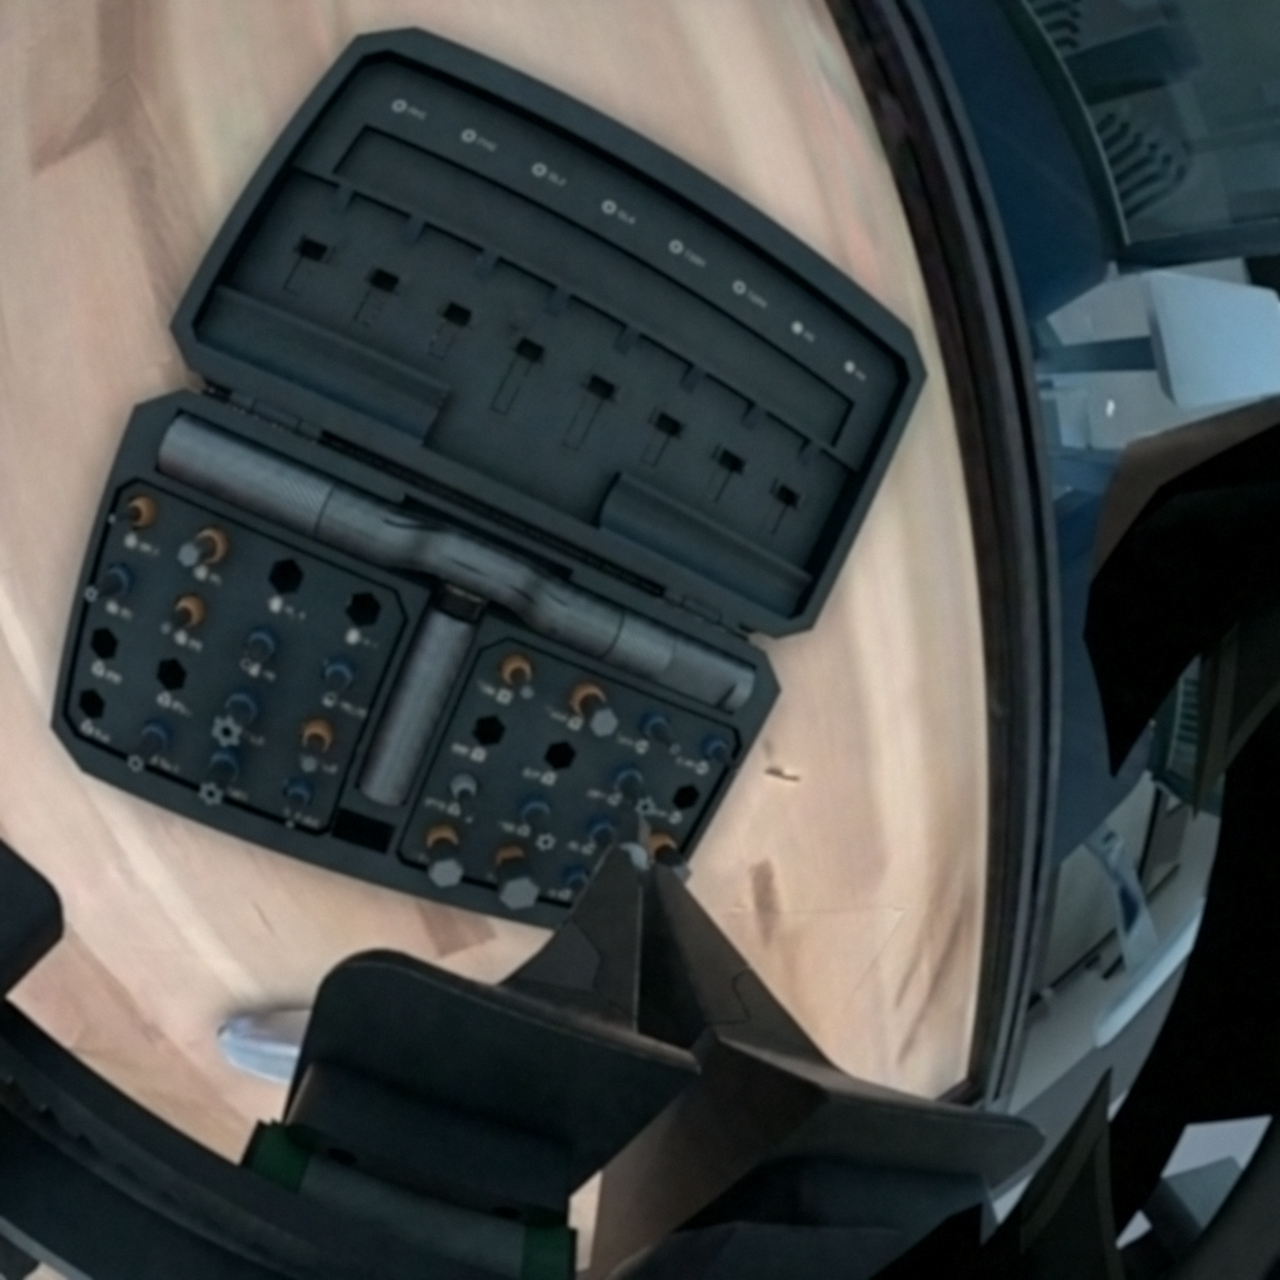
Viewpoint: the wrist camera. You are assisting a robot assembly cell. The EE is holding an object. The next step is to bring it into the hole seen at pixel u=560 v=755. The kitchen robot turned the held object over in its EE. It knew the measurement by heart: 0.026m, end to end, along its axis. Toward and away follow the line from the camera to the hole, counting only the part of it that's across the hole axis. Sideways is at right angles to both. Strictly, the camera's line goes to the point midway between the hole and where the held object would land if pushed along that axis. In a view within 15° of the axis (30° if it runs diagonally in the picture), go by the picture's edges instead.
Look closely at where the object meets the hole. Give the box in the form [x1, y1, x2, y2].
[500, 670, 690, 860]
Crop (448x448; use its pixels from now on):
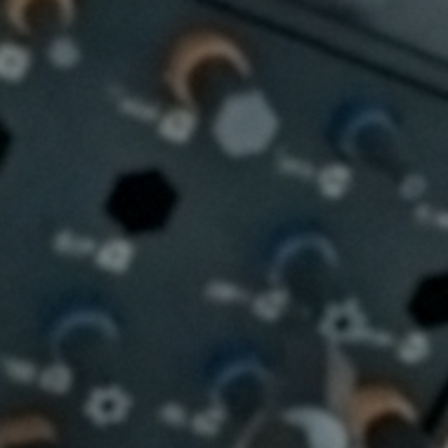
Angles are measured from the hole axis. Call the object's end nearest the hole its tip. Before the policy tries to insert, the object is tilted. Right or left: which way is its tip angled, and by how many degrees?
Right, 19 degrees
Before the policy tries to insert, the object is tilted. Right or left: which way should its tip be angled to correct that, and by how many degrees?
Left, 19 degrees
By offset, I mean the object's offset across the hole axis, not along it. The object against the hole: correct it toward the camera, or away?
toward the camera
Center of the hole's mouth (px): [142, 202]
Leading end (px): [309, 366]
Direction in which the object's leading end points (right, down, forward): [0.01, -0.36, 0.93]
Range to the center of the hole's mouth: 15.4 cm
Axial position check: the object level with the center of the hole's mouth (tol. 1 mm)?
No
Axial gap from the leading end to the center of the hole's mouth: 29.1 mm
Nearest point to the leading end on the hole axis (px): [216, 350]
